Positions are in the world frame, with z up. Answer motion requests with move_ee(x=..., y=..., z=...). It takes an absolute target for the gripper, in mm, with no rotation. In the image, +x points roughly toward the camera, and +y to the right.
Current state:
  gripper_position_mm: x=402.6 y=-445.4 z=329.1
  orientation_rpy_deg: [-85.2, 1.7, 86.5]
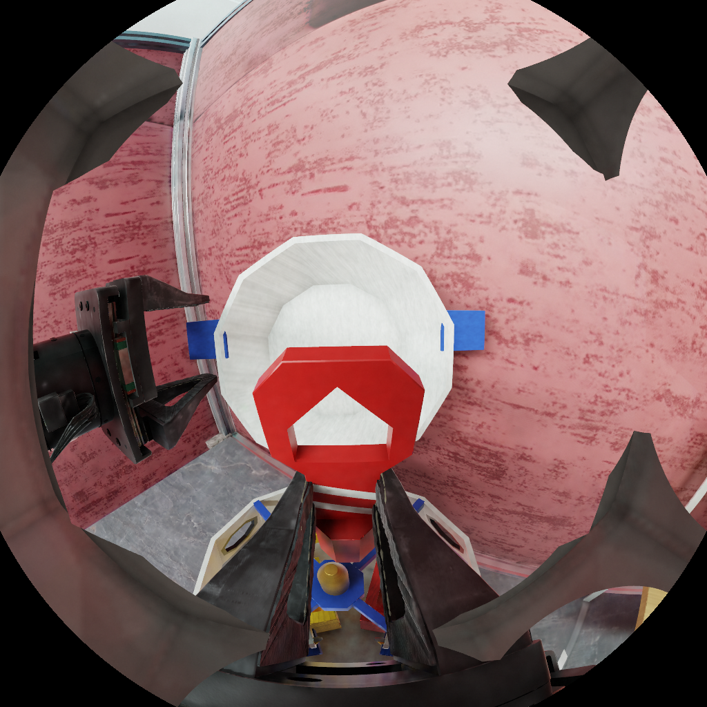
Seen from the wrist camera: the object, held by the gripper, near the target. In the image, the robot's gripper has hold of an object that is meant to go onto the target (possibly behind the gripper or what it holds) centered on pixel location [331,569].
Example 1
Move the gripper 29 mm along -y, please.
move_ee(x=402.6, y=-474.4, z=329.1)
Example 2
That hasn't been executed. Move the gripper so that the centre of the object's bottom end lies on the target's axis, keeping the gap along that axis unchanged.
move_ee(x=413.1, y=-455.5, z=329.1)
